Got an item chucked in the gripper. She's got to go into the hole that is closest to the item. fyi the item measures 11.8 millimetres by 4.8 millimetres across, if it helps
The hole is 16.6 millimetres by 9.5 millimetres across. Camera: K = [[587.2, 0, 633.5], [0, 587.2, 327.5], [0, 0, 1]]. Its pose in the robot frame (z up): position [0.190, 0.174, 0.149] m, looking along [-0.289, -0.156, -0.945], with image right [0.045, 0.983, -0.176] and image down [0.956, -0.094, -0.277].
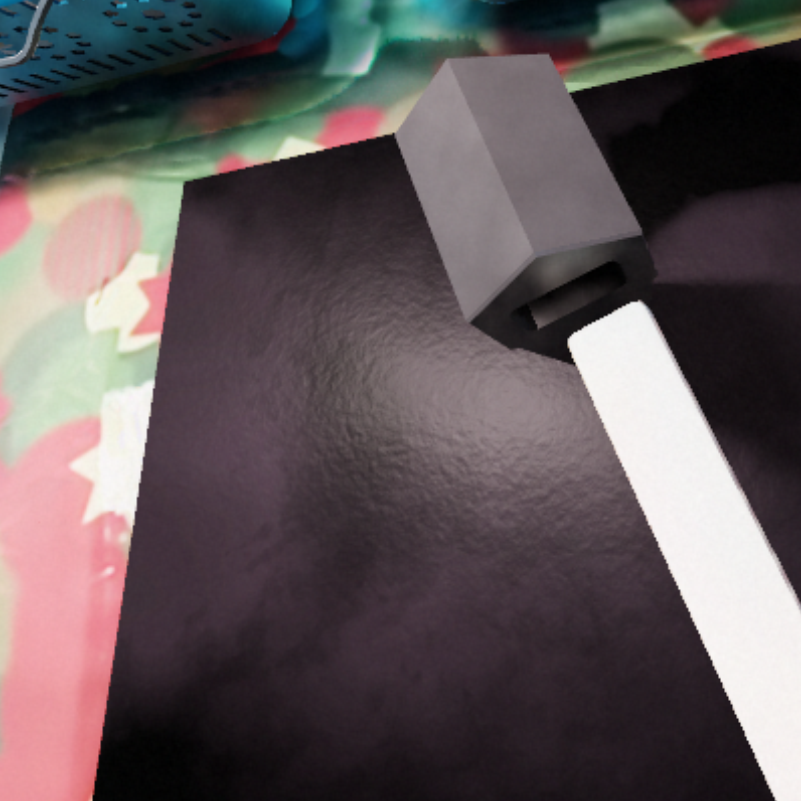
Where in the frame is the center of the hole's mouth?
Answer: (570, 297)
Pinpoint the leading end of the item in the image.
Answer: (605, 320)
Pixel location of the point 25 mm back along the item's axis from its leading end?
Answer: (689, 493)
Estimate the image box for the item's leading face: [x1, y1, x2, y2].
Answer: [562, 294, 647, 343]
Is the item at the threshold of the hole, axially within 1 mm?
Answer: No
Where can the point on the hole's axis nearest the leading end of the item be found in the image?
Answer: (586, 332)
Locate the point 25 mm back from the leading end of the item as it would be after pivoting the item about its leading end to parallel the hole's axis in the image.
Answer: (688, 493)
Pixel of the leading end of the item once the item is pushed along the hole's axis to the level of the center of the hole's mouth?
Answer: (589, 285)
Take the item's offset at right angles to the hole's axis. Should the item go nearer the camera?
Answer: No
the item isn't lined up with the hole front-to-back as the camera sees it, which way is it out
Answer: forward, toward the camera
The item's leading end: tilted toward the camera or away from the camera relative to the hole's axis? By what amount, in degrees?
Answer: Toward, 3°
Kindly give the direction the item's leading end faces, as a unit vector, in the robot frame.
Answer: [-0.92, -0.38, 0.05]
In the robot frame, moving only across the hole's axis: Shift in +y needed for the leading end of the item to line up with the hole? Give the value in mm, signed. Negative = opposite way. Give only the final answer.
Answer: -2.9
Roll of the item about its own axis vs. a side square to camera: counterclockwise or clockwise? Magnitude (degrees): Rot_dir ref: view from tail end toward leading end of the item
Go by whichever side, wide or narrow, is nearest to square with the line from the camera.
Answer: Counterclockwise, 7°
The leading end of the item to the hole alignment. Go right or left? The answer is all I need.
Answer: Left
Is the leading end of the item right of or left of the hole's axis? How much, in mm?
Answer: Right, 3.1 mm
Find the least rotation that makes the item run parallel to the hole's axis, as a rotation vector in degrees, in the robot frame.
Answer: [1, -3, 0]
